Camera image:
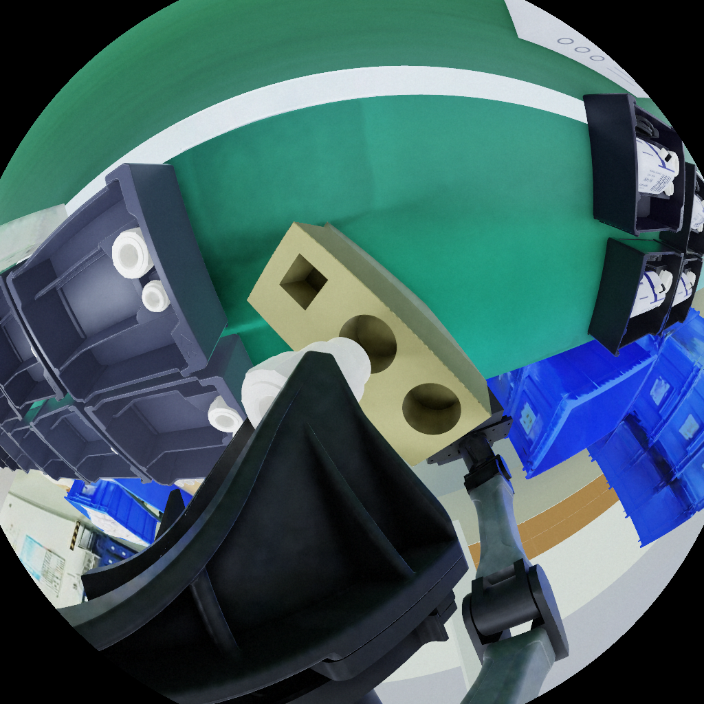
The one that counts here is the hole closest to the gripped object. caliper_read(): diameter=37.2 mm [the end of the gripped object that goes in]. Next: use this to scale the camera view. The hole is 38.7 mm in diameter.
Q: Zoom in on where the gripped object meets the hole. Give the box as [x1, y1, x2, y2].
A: [280, 290, 400, 410]
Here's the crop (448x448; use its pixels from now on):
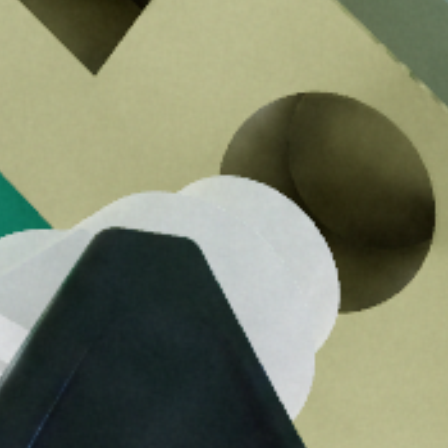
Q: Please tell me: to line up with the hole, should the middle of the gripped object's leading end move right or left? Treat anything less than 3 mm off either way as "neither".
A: neither
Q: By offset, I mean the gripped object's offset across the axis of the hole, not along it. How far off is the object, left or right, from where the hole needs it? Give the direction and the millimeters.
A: 1.8 mm left
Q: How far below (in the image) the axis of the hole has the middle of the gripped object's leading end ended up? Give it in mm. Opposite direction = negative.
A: 1.7
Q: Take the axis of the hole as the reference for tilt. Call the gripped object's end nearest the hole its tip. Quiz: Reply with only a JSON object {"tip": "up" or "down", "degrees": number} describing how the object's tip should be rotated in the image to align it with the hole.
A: {"tip": "down", "degrees": 5}
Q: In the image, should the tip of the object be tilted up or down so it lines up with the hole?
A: down
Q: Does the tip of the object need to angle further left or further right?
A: Further left
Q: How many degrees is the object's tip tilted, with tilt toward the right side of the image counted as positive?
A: 5°
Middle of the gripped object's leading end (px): (245, 273)
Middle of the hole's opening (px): (322, 206)
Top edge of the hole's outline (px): (324, 91)
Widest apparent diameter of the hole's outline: 231 px
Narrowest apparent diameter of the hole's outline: 206 px
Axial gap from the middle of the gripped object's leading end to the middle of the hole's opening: 28.5 mm
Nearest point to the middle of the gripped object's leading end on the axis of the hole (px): (256, 264)
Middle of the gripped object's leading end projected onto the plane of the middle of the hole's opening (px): (312, 214)
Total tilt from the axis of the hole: 6°
